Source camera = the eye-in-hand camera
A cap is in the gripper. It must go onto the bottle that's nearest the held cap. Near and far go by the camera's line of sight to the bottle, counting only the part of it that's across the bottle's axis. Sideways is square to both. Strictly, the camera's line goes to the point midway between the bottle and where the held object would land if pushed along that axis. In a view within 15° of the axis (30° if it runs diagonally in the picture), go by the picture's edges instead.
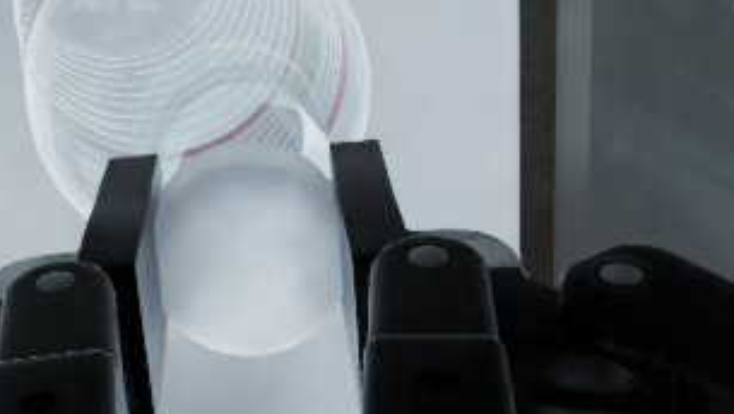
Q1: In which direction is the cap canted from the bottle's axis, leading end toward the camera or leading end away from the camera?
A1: away
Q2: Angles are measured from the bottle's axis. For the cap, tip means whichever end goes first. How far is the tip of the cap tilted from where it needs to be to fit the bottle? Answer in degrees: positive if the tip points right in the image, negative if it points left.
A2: +9°
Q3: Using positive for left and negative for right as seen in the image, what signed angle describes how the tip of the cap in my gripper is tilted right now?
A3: -9°
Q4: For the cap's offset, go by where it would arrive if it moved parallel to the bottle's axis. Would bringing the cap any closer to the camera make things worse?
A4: No
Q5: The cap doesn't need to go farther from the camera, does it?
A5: No, it doesn't.
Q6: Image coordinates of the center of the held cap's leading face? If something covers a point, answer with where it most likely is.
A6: (249, 235)
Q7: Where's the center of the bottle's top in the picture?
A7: (240, 156)
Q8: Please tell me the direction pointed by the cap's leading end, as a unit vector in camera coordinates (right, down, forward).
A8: [0.03, -0.19, 0.98]
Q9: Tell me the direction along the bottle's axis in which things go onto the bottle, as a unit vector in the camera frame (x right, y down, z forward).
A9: [-0.19, -0.28, 0.94]
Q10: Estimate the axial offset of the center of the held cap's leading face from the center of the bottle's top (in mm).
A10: 16 mm
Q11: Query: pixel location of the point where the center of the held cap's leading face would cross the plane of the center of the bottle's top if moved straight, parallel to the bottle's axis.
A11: (225, 192)
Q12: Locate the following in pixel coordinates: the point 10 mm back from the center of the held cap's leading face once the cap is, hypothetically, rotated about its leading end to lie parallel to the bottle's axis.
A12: (265, 265)
